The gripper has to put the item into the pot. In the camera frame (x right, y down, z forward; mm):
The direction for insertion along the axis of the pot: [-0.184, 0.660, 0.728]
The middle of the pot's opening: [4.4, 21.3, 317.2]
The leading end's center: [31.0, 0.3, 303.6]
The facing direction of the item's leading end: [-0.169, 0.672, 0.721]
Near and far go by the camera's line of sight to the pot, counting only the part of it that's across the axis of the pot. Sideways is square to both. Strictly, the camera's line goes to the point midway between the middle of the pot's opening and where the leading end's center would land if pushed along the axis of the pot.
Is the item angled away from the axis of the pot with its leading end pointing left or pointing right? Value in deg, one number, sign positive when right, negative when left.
1.1
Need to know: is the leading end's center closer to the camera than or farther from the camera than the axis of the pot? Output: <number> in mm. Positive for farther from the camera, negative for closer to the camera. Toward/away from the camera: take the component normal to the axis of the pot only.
12.5
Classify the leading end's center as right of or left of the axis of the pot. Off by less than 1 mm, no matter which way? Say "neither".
Right
